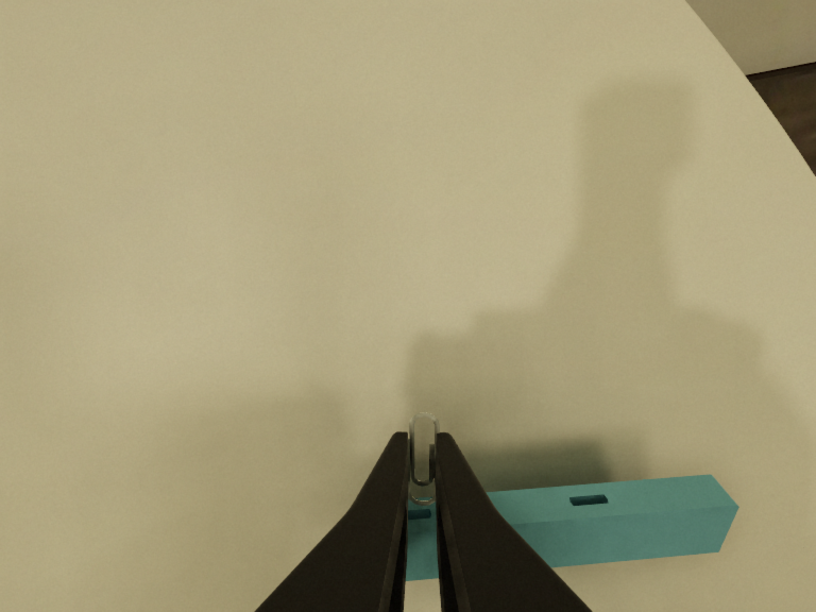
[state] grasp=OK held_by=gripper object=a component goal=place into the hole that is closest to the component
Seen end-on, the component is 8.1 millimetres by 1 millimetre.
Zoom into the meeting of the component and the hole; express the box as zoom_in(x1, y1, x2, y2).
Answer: zoom_in(350, 410, 480, 540)
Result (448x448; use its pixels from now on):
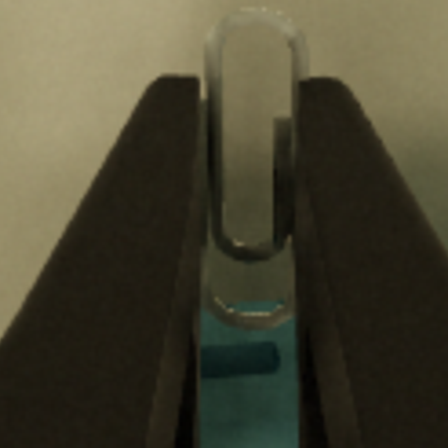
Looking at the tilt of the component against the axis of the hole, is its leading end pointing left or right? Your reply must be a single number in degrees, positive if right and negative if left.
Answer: 0
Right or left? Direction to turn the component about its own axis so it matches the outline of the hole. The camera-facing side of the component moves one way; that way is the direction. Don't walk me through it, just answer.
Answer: right
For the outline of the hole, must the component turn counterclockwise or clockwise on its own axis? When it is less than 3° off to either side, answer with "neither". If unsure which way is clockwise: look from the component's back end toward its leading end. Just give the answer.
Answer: counterclockwise
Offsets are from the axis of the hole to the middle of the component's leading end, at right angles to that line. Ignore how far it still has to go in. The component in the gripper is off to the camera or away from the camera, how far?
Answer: Away from the camera, 2.2 mm.
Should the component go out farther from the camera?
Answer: No
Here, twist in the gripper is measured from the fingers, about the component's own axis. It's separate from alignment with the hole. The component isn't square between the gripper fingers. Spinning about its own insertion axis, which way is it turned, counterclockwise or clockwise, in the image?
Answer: clockwise
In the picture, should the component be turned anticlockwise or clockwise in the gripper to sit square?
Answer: anticlockwise
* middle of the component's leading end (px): (248, 328)
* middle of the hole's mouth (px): (213, 361)
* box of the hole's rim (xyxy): [145, 341, 280, 382]
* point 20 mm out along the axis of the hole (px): (210, 153)
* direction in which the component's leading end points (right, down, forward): [0.01, 0.89, 0.45]
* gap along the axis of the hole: 0.8 mm
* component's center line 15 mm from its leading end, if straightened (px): (248, 175)
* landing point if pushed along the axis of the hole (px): (248, 336)
